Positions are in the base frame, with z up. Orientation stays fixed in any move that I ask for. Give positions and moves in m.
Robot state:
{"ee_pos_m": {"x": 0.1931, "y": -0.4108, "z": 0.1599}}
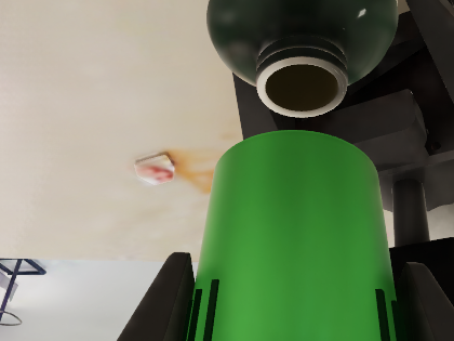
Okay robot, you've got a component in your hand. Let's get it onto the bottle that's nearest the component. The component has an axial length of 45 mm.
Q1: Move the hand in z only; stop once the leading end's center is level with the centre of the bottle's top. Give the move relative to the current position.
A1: {"x": 0.0000, "y": 0.0000, "z": -0.0328}
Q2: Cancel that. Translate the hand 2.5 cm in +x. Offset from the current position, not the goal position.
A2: {"x": 0.0250, "y": 0.0000, "z": 0.0000}
